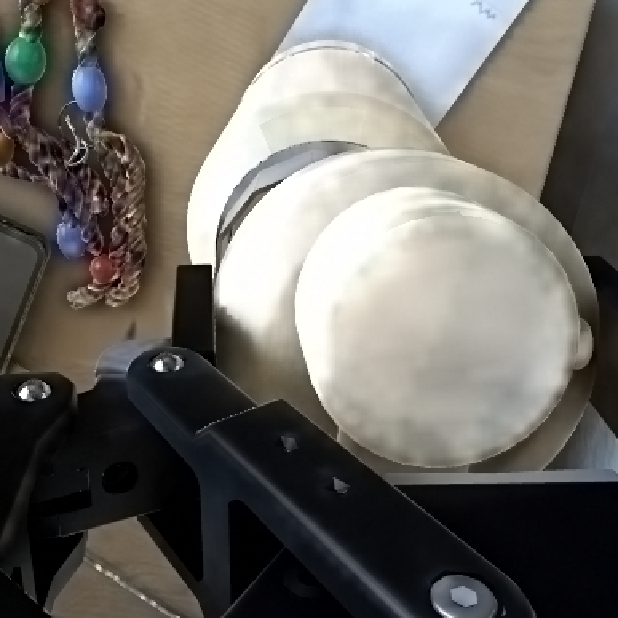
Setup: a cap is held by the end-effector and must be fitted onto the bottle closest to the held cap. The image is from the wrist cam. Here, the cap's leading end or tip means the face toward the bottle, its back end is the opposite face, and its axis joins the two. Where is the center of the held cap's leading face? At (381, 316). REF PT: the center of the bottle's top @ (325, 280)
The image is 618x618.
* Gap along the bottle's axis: 53.3 mm

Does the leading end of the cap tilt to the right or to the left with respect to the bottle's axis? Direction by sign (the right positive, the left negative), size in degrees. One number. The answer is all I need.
-7
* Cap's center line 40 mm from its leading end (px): (428, 389)

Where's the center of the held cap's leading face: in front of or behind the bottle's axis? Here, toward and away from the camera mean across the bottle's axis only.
In front

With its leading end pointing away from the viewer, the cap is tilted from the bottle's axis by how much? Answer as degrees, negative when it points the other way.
5

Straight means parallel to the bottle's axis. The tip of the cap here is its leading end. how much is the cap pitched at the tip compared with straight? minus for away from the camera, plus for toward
-5°
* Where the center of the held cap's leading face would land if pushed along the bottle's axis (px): (368, 238)
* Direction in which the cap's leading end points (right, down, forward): [0.01, -0.22, 0.98]
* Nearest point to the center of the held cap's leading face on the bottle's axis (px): (327, 368)
